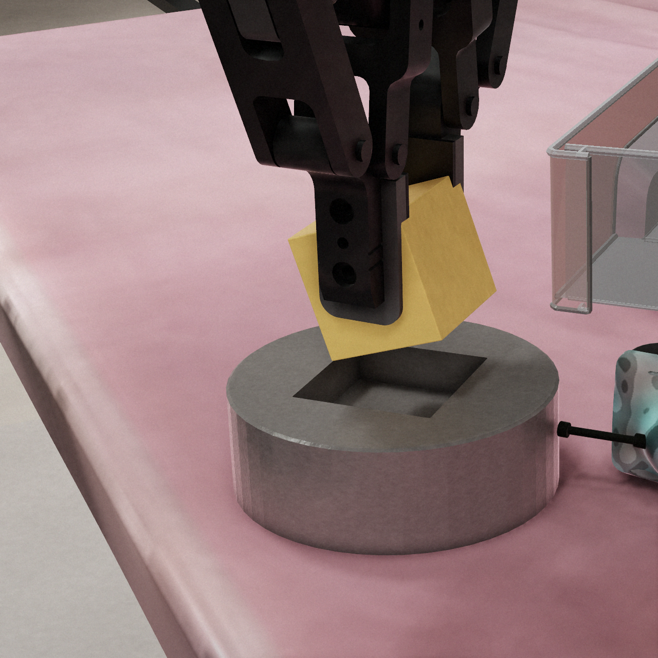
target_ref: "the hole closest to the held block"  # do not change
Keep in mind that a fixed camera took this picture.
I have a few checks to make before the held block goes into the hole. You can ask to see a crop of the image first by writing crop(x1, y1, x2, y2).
crop(190, 140, 600, 550)
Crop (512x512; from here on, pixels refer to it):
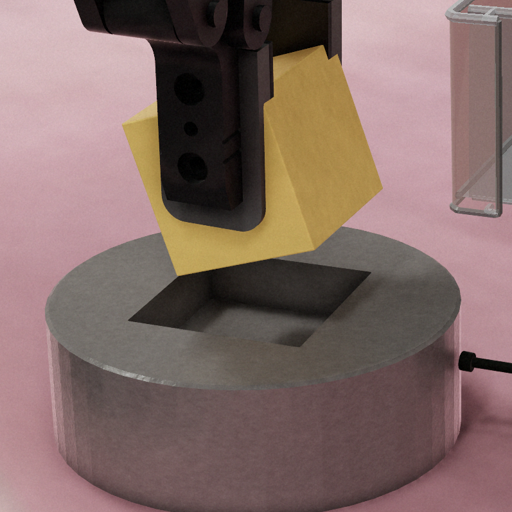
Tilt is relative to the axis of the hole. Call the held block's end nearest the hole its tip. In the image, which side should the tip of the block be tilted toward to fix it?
Left
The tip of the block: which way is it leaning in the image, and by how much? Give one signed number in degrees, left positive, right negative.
-17°
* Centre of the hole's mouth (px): (251, 296)
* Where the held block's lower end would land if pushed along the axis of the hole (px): (283, 300)
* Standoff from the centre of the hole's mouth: 15.2 mm
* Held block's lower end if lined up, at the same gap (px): (249, 228)
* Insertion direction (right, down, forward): [0.05, 0.93, 0.38]
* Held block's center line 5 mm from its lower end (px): (273, 209)
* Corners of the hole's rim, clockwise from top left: (127, 320), (208, 249), (372, 272), (299, 347)
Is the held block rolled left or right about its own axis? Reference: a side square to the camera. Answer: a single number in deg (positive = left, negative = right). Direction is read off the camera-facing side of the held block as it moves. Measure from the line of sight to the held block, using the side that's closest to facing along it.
31
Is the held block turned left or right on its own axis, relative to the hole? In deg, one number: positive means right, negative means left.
-2
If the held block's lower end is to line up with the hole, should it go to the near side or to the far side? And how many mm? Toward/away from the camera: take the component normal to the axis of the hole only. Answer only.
2.9 mm to the far side
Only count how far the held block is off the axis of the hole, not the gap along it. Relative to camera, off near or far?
Near
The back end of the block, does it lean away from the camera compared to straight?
Yes
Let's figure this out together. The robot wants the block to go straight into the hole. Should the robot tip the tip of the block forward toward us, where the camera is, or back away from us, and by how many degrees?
Back away from us, 8 degrees.
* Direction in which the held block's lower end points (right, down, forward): [0.33, 0.92, 0.22]
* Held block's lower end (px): (281, 232)
